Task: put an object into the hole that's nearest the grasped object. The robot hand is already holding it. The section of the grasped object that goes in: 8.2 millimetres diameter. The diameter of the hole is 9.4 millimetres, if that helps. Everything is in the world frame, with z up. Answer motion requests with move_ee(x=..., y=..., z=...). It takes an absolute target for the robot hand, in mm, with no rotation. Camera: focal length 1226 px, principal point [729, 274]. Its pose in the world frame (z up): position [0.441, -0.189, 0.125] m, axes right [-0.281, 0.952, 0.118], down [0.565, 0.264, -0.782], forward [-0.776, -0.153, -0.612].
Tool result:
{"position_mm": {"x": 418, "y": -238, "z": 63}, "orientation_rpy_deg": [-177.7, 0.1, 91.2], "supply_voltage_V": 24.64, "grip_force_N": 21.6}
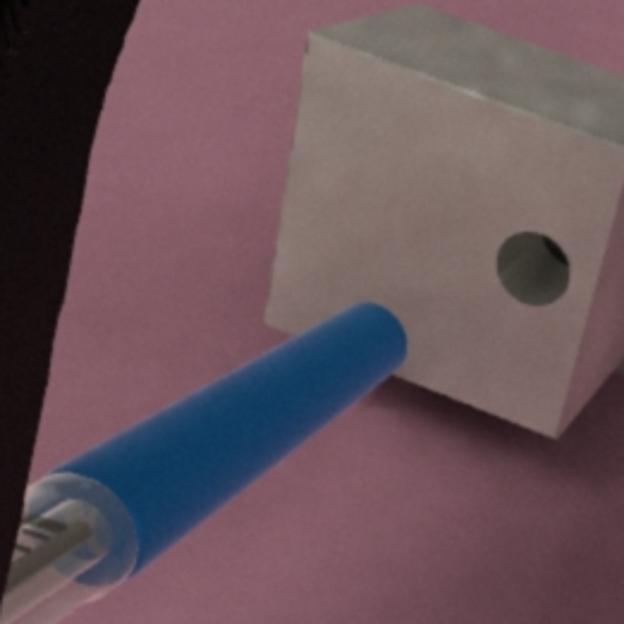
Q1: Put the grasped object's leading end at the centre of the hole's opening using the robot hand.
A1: move_ee(x=392, y=-232, z=55)
